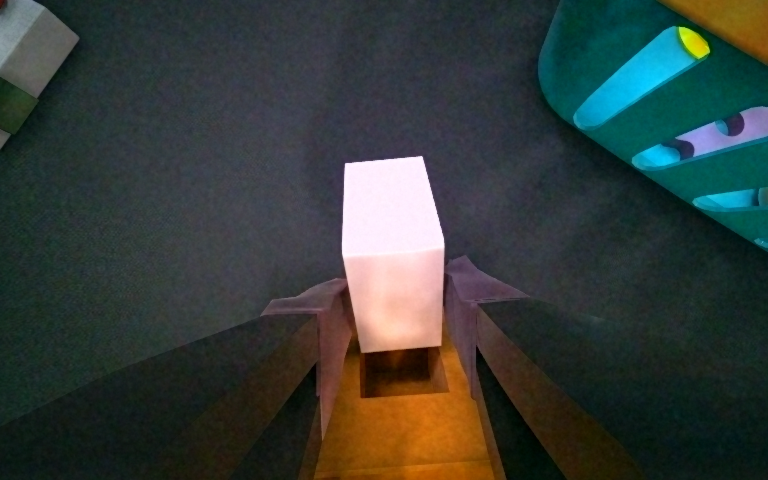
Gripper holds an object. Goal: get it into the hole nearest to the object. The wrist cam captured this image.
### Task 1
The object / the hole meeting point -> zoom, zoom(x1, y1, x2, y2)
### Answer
zoom(220, 120, 580, 480)
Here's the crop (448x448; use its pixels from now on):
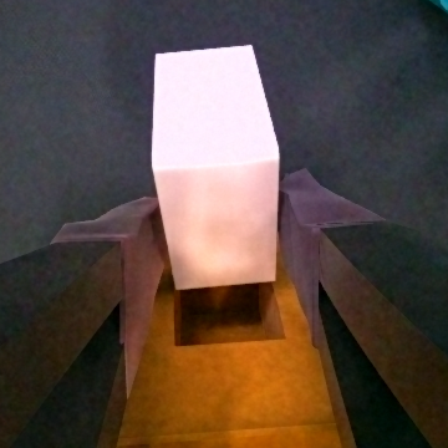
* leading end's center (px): x=219, y=222
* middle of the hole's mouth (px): x=223, y=285
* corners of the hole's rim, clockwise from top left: x=174, y=246, x=259, y=241, x=287, y=338, x=172, y=346
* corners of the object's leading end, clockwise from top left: x=174, y=174, x=253, y=166, x=275, y=284, x=176, y=293
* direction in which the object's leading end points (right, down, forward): [0.07, 0.76, 0.65]
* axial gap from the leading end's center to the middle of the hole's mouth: 11.7 mm
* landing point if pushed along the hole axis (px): x=220, y=264
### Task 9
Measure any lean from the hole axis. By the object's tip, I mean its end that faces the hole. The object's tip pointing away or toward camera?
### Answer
away
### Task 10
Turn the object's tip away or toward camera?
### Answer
toward
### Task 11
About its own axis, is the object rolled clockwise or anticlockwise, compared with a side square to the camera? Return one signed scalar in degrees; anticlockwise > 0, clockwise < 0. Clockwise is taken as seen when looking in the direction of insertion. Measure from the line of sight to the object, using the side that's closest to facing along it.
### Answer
+0.9
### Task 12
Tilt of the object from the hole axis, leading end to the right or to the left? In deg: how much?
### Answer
1.6 degrees right
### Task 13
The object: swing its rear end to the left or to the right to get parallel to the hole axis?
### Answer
right
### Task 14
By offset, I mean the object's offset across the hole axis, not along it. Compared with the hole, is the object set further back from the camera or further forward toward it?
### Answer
Further back
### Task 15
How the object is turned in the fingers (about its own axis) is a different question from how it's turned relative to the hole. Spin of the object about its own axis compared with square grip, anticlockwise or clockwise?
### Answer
anticlockwise
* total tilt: 20.8 degrees
